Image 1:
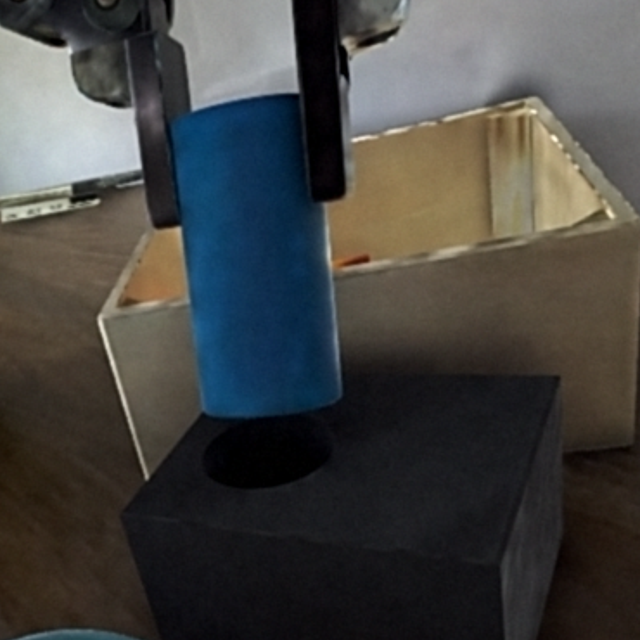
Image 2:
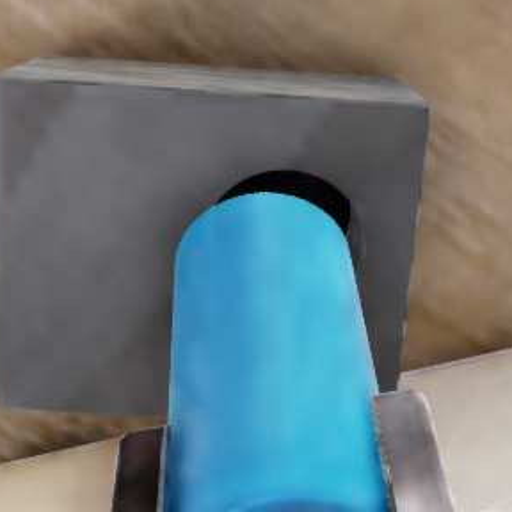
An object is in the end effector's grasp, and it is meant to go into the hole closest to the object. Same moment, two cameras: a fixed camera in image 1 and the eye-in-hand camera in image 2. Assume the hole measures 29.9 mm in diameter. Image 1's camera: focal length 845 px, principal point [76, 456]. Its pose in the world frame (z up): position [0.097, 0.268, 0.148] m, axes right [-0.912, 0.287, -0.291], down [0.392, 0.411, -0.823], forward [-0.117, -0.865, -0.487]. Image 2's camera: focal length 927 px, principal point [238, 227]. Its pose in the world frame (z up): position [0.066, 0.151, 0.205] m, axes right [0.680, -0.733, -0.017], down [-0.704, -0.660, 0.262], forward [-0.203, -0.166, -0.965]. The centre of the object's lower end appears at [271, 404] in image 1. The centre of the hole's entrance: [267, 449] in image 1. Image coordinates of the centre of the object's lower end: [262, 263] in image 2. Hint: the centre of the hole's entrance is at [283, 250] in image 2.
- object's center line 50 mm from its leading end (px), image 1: [246, 162]
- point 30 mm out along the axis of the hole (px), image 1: [241, 330]
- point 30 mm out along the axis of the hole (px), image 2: [289, 307]
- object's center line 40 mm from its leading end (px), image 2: [277, 448]
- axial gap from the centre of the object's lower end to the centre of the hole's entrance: 13.0 mm
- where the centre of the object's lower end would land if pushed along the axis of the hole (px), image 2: [261, 242]
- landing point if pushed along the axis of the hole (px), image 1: [281, 453]

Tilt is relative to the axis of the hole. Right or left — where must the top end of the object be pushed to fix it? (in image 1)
It must be pushed to the left.

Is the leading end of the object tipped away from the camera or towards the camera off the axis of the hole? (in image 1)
towards

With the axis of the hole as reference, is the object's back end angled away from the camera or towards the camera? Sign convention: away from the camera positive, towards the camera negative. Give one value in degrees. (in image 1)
20

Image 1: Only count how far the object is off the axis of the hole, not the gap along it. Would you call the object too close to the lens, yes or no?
Yes

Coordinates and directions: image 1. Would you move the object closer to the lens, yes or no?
No

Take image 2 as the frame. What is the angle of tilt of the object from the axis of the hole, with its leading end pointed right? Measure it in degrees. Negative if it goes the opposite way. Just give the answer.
-1
